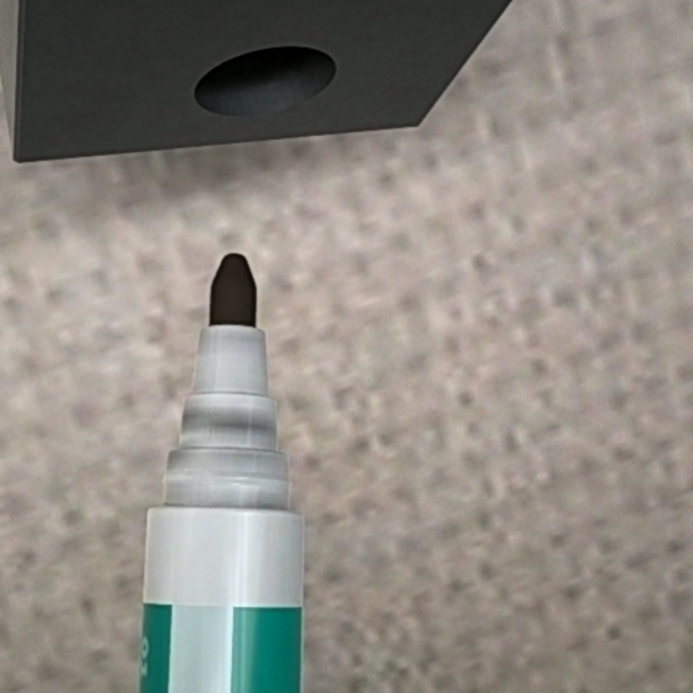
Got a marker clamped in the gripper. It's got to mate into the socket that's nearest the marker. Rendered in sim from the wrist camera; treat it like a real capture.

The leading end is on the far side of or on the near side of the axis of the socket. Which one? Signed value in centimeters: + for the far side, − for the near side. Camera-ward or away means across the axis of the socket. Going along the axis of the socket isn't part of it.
-0.54
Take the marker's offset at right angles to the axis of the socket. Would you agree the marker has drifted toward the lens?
Yes
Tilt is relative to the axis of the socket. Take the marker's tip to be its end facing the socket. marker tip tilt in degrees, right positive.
13
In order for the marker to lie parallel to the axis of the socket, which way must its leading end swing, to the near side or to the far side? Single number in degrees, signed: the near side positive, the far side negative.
-2
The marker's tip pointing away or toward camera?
toward
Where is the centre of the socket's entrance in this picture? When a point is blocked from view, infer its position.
[265, 83]
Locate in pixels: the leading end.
[234, 254]
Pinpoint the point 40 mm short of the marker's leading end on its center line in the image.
[221, 648]
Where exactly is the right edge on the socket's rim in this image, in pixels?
[336, 68]
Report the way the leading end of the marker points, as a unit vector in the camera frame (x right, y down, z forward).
[0.03, -0.98, 0.21]
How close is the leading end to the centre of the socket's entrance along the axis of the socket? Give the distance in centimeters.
2.11 cm
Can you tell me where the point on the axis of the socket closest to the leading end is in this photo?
[302, 256]
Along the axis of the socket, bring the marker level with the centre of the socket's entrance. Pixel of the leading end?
[199, 74]
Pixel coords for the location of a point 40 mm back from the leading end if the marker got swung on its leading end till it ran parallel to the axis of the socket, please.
[311, 641]
